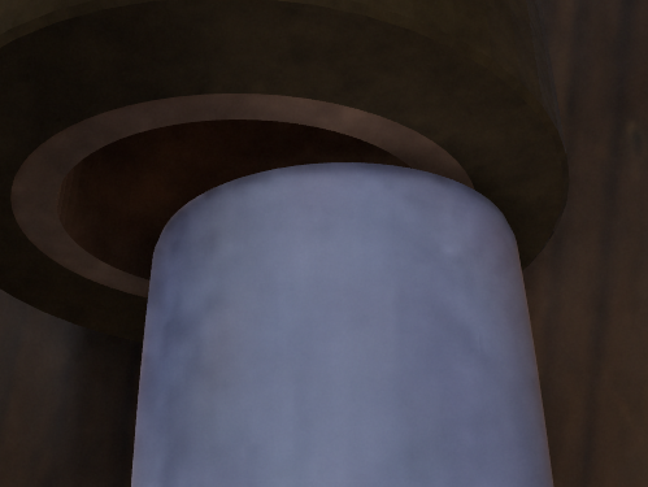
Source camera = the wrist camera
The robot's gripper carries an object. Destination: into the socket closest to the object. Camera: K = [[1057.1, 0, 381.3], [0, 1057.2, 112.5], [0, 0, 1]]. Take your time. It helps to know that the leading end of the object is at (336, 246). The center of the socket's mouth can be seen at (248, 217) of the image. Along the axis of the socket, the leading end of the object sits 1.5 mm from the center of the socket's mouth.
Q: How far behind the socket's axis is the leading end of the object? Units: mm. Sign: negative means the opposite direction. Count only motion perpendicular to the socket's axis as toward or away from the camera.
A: +2.8

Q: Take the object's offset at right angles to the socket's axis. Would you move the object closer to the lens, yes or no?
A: Yes

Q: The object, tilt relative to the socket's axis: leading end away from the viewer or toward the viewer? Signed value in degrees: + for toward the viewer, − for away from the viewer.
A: -1

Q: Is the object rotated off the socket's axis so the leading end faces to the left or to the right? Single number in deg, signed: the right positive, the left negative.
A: -1

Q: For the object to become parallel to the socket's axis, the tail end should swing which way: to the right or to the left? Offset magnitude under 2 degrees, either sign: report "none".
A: none

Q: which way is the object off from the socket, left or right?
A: right

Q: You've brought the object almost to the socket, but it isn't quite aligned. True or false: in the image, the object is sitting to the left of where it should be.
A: False

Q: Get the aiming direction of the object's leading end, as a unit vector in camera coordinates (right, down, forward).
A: [-0.05, -0.78, 0.63]

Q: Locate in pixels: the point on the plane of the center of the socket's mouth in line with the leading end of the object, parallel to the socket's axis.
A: (336, 233)

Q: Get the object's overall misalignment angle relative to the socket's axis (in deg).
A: 2 degrees
